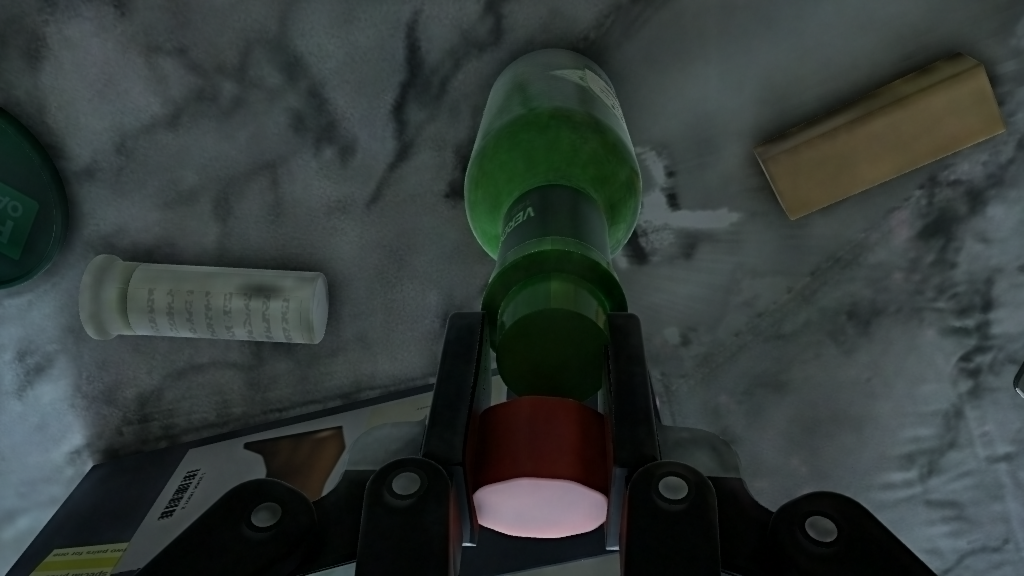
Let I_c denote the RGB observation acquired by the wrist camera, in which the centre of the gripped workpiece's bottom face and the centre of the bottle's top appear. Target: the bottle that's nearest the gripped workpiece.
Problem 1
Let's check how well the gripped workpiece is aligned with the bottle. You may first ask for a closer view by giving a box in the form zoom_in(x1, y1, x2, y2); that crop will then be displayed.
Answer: zoom_in(350, 236, 690, 576)
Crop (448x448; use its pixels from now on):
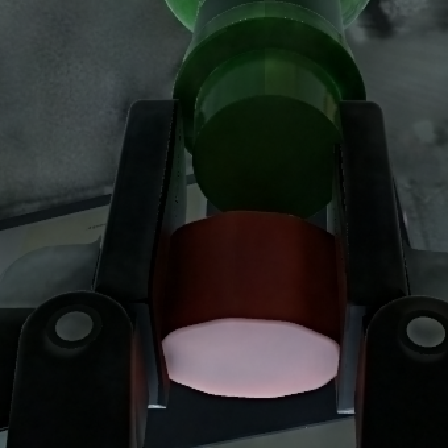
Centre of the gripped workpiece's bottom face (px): [252, 256]
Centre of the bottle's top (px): [269, 163]
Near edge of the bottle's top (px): [270, 94]
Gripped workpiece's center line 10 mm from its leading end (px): [251, 328]
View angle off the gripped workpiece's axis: 61°
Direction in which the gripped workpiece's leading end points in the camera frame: [0.04, -0.77, 0.64]
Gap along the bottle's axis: 7 mm
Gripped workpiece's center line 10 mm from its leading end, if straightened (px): [251, 307]
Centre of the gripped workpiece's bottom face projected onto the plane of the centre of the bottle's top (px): [253, 227]

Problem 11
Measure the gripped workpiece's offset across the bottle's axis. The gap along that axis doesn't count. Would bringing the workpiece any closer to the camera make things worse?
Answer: No

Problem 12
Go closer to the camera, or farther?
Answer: Closer.

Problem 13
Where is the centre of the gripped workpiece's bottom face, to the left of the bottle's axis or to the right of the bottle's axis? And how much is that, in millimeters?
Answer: Left, 2 mm

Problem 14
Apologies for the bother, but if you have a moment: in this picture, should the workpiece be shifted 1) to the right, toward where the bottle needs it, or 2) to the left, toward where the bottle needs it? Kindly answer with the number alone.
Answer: 1

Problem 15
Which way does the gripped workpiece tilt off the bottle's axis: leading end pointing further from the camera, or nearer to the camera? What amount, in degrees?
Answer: Nearer, 24°
